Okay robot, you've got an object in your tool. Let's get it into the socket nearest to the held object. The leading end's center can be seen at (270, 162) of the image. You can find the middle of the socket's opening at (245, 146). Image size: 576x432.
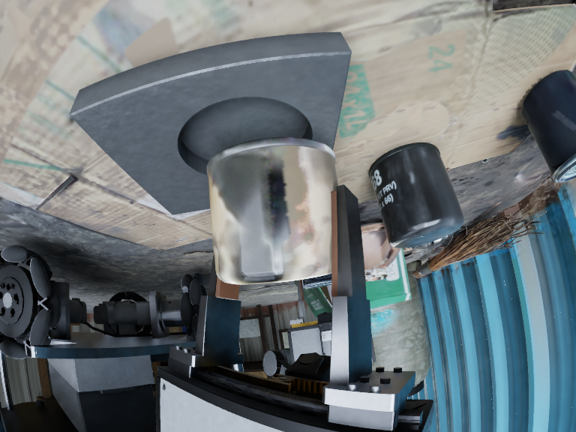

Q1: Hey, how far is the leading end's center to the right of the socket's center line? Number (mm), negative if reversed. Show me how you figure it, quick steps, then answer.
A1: Leading end at (270, 162), socket at (245, 146)
Gap along the axis ≈ 9.6 mm
Pushed straight in, it lands at (268, 147)
Its miss has a component of 22.8 px right
Scale that way ≈ 1.84 px/mm
Offset = 22.8 / 1.84 = 12.4 mm
=> 12.4

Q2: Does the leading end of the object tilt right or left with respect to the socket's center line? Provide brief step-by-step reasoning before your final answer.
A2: Leading end at (270, 162)
50 mm back along its center line: (281, 257)
If it were straight, that would be at (284, 254)
The difference has a component of 2.8 px left
At about 2.07 px/mm, that's 2.8 / 2.07 = 1.4 mm
Its back end leans asin(1.4 / 50) = 2° that way, so its leading end points right
=> right

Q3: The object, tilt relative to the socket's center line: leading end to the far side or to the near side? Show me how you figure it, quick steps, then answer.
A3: If it were straight, the object would be seen about 58° from end-on
It's seen about 70° from end-on
Its back end leans 70 - 58 = 12° to the far side, so its leading end points to the near side
=> near side

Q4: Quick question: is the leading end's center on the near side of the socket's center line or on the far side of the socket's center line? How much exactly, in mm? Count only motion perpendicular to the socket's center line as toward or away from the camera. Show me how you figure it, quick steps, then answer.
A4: Leading end at (270, 162), socket at (245, 146)
Gap along the axis ≈ 9.6 mm
Pushed straight in, it lands at (268, 147)
Its miss has a component of 4.5 px to the far side
Scale that way ≈ 1.07 px/mm
Offset = 4.5 / 1.07 = 4.2 mm
=> far side, 4.2 mm
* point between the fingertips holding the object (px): (280, 210)
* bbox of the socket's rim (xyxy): [177, 96, 312, 179]
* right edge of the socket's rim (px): (312, 138)
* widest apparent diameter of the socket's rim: 135 px
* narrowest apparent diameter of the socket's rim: 82 px
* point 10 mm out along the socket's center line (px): (247, 161)
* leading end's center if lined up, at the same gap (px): (246, 160)
